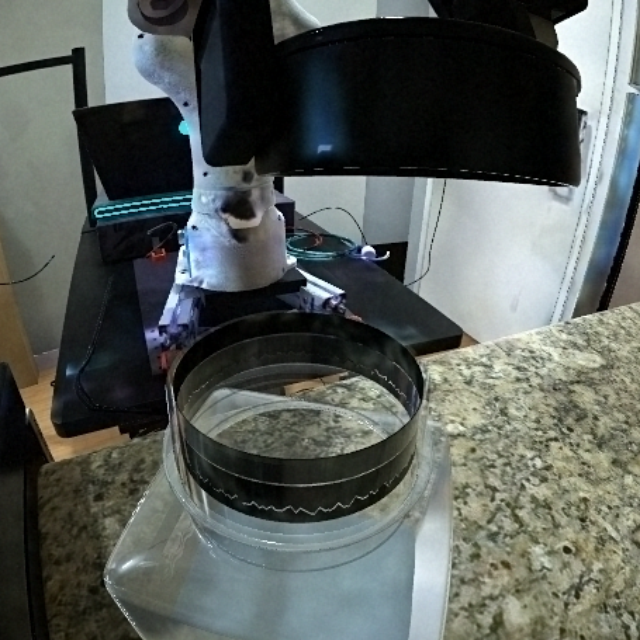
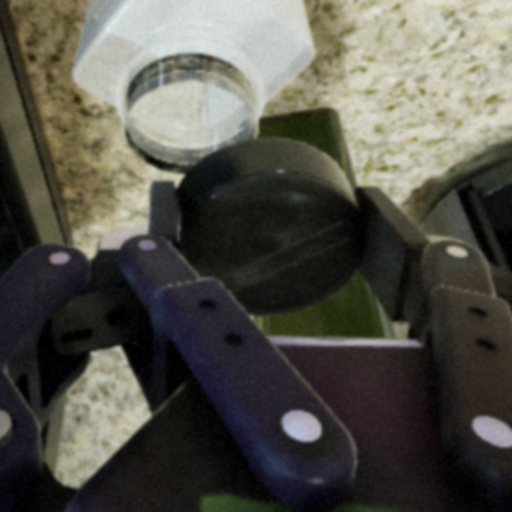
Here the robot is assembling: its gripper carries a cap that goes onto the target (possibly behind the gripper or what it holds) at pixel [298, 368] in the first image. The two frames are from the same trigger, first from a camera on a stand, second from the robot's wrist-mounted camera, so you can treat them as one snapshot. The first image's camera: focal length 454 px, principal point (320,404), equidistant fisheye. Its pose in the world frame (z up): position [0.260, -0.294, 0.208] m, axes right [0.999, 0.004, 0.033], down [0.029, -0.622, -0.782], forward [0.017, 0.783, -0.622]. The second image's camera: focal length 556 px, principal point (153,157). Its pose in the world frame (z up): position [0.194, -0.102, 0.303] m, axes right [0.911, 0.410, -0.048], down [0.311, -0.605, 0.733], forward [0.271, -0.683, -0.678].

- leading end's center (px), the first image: (417,174)
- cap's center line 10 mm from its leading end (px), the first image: (417,118)
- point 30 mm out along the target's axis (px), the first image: (300,205)
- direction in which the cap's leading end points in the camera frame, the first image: [0.03, 0.89, 0.46]
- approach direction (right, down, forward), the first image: [-0.03, 0.78, 0.62]
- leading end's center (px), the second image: (259,210)
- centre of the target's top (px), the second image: (189,132)
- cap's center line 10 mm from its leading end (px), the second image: (264,232)
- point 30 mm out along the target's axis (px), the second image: (188,198)
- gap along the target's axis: 34.5 mm
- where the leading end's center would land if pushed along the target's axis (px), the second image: (251,131)
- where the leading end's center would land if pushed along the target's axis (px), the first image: (396,344)
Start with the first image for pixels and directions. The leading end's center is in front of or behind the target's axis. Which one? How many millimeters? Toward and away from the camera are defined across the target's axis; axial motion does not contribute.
12.0 mm behind
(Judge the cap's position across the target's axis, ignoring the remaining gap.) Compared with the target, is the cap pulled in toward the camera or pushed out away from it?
Pushed out
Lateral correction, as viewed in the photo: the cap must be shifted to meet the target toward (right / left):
Left
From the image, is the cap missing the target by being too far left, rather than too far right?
No
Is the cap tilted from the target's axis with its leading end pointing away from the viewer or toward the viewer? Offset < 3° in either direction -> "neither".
toward
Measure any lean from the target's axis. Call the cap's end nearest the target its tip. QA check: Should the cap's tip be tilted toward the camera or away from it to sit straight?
The tip should be tilted 11° away from the camera.
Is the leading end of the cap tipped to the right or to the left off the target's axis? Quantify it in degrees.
5° right
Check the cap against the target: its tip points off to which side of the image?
Right
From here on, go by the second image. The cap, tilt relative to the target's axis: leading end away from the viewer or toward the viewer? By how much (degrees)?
11° away
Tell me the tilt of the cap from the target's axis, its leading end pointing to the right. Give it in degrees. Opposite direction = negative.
-3
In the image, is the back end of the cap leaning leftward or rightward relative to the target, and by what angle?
Rightward, 3°
